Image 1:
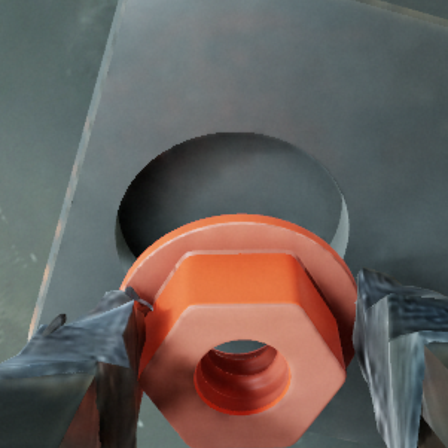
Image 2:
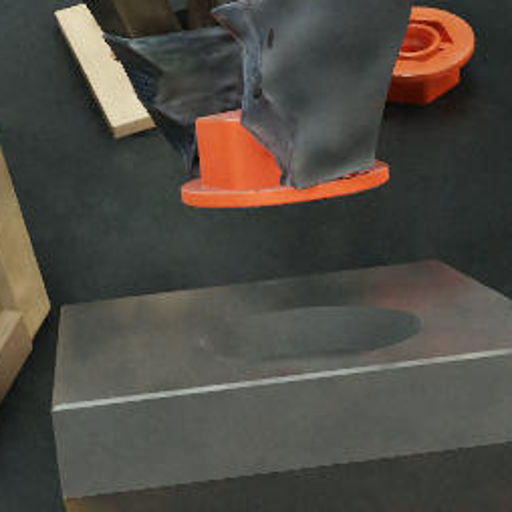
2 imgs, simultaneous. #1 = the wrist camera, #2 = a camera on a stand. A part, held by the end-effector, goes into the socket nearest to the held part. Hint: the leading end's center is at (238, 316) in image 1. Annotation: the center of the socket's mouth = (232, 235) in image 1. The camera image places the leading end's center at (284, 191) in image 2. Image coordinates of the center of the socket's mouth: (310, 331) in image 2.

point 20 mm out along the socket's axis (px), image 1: (238, 310)
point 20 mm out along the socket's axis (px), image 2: (299, 215)
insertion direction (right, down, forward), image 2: [0.11, 0.98, 0.13]
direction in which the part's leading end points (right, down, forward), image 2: [0.13, 0.98, 0.14]
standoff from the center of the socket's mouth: 24.5 mm
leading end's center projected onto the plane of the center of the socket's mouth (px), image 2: (298, 334)
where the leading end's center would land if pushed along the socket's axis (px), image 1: (230, 222)

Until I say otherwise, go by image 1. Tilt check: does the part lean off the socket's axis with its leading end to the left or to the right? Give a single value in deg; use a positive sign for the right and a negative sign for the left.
0.3

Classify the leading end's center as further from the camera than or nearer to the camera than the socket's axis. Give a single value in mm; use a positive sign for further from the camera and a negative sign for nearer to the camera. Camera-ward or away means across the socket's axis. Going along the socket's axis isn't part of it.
-2.4

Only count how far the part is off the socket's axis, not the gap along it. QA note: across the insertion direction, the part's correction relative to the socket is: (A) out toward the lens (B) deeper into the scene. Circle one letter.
B

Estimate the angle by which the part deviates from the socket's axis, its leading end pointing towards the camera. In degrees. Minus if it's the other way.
-0.9
